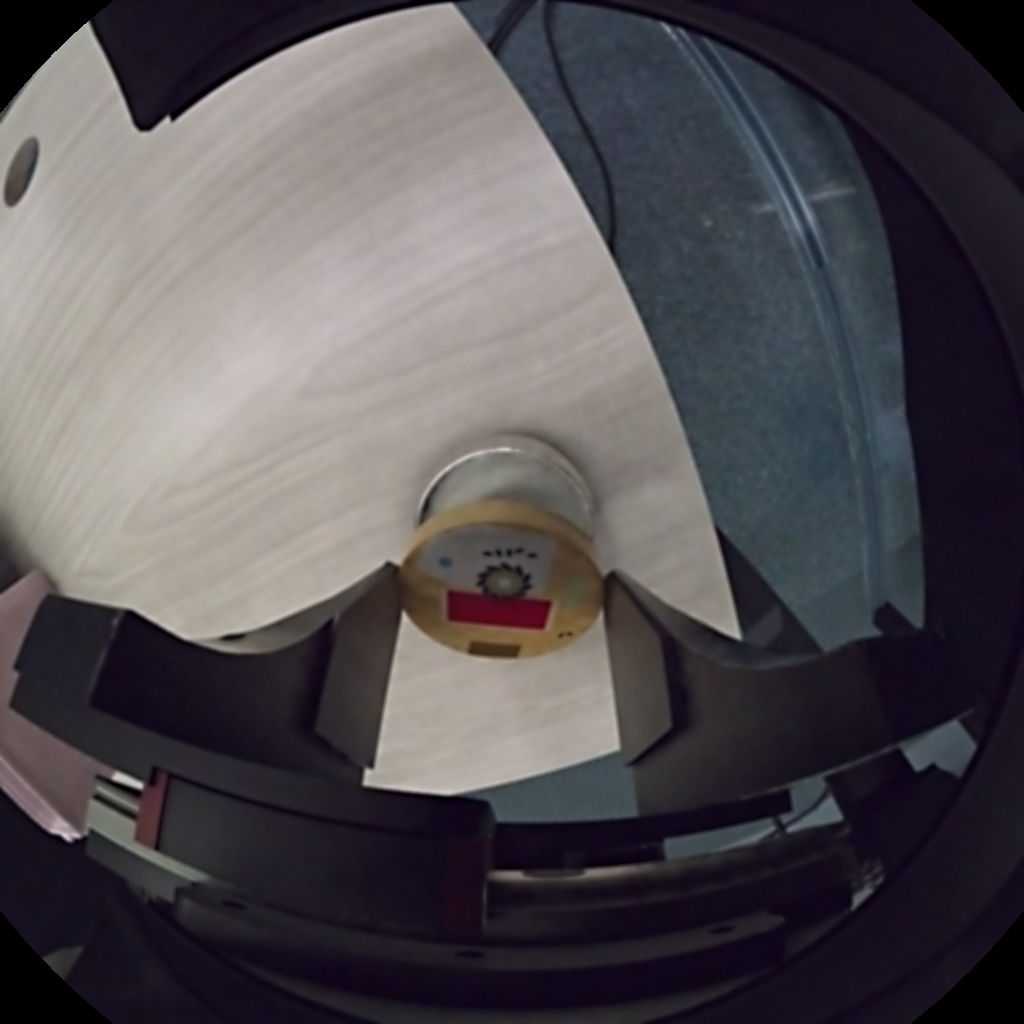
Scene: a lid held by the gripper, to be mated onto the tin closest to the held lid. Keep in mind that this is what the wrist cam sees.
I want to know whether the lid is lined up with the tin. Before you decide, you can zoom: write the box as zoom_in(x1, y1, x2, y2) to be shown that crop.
zoom_in(340, 290, 740, 690)
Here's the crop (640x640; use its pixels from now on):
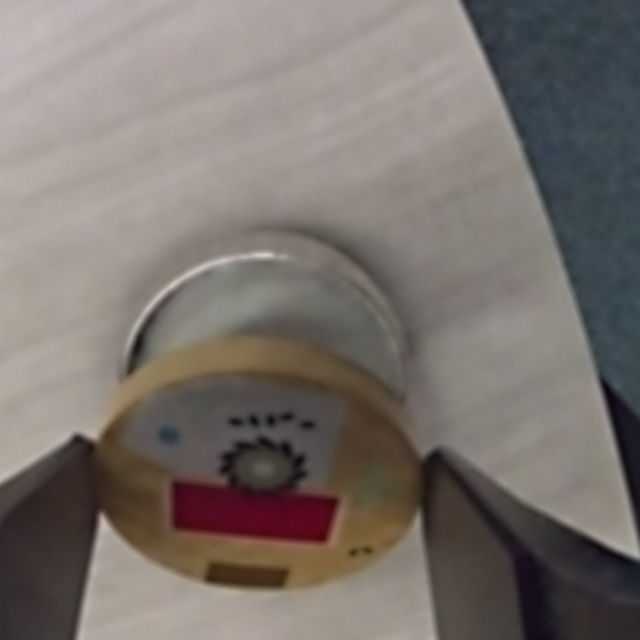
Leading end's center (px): [257, 467]
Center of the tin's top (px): [262, 393]
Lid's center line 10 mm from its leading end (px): [255, 502]
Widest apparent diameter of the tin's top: 290 px
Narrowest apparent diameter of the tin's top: 258 px
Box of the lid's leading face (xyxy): [97, 335, 421, 562]
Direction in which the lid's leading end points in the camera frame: [0.03, -0.61, 0.79]
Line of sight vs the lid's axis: 46.7°

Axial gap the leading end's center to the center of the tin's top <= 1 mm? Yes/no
No
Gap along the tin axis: 16.2 mm
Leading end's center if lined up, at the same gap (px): [261, 427]
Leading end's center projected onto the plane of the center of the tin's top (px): [259, 430]

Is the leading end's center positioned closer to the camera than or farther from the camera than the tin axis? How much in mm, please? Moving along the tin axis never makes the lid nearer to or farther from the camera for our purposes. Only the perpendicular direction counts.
Farther, 9.8 mm

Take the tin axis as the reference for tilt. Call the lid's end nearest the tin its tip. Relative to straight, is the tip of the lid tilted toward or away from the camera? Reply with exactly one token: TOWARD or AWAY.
TOWARD

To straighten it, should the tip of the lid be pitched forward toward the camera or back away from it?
The tip should be pitched back away from the camera.
